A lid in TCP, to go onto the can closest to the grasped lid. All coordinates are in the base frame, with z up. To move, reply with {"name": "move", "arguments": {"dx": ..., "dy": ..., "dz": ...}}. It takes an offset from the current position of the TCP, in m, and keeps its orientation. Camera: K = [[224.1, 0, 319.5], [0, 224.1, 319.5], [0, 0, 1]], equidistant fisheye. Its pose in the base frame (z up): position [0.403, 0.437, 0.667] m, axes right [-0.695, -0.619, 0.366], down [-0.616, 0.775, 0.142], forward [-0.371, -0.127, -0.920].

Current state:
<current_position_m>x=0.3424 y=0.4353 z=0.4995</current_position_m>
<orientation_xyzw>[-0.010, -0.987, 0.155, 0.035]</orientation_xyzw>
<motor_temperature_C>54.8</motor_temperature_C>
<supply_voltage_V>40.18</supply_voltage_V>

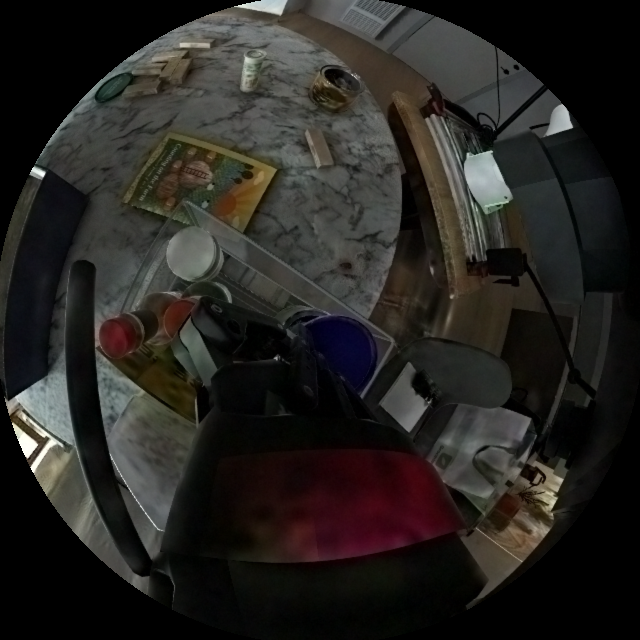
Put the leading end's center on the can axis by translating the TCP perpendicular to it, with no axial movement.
{"name": "move", "arguments": {"dx": -0.0080, "dy": -0.0026, "dz": 0.0000}}
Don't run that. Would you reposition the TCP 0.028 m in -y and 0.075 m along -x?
{"name": "move", "arguments": {"dx": -0.0750, "dy": -0.0280, "dz": 0.0000}}
